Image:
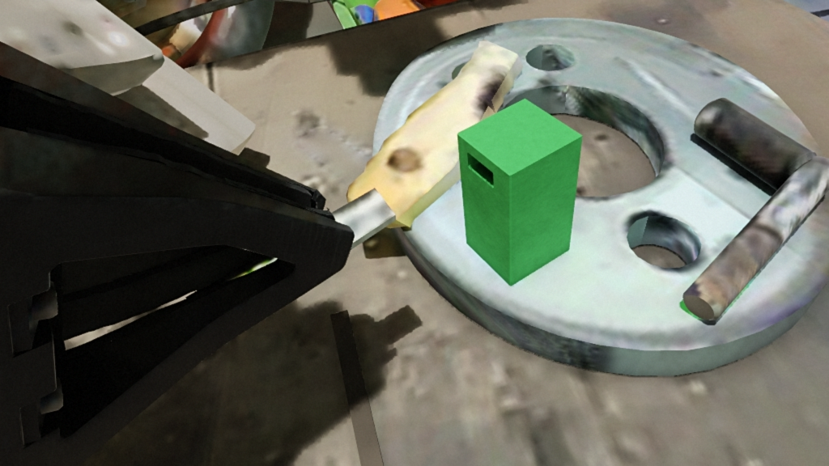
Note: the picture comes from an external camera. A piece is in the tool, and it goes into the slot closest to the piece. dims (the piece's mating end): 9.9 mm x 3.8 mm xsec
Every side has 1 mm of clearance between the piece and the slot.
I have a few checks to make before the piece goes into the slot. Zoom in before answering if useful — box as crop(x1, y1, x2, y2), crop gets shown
crop(280, 30, 530, 280)
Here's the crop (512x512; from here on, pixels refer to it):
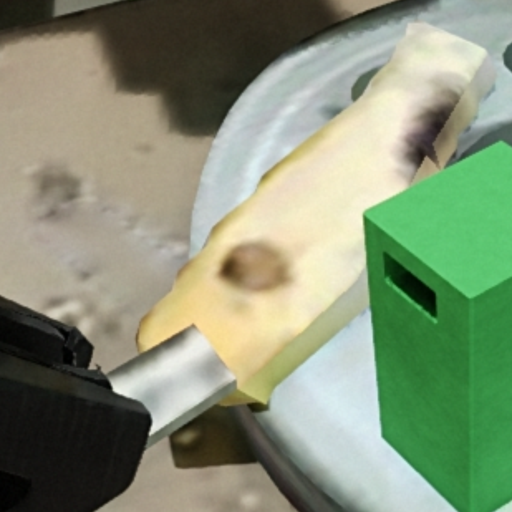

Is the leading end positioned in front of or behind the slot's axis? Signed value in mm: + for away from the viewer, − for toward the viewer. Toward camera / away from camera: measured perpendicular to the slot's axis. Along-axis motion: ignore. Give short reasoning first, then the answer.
Leading end at (215, 355), slot at (409, 286)
Gap along the axis ≈ 30.3 mm
Pushed straight in, it lands at (410, 252)
Its miss has a component of 16.4 px toward the viewer
Scale that way ≈ 3.32 px/mm
Offset = 16.4 / 3.32 = 4.9 mm
Answer: -4.9

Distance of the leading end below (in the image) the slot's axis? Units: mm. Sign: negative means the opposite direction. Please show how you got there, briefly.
Leading end at (215, 355), slot at (409, 286)
Gap along the axis ≈ 30.3 mm
Pushed straight in, it lands at (410, 252)
Its miss has a component of 29.6 px toward the top of the picture
Scale that way ≈ 7.43 px/mm
Offset = 29.6 / 7.43 = 4.0 mm
Answer: -4.0

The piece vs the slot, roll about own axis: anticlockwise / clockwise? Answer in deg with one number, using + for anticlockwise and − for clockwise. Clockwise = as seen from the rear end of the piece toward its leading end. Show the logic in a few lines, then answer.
Across its leading end, its midline runs from (195, 328) to (237, 383)
Matched to the slot, that would run from (197, 335) to (235, 376)
So it's rolled about 20° clockwise
Answer: -20

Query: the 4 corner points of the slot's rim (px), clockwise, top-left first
(382, 249), (436, 292), (437, 325), (385, 281)

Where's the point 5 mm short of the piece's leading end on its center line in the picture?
(182, 376)

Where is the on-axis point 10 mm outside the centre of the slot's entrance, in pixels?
(350, 319)

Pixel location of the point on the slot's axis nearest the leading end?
(221, 388)

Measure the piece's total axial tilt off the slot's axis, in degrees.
6°
